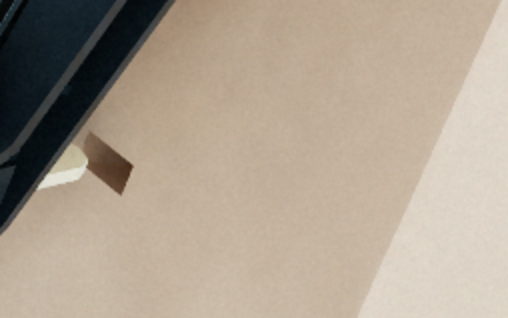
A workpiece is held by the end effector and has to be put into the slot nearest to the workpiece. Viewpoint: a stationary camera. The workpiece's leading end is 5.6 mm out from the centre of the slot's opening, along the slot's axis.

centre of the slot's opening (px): [105, 162]
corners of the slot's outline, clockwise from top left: [89, 130], [134, 165], [121, 196], [76, 160]
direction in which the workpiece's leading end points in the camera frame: [0.67, -0.11, 0.73]
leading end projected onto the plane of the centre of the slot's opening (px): [119, 159]
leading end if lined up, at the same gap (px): [63, 157]
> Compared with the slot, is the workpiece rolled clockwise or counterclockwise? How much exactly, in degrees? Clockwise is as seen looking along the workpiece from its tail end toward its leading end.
clockwise, 3.7°
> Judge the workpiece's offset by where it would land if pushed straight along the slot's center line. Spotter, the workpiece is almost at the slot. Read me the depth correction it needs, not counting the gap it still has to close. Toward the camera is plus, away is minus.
-2.0 mm
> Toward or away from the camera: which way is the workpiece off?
Toward the camera
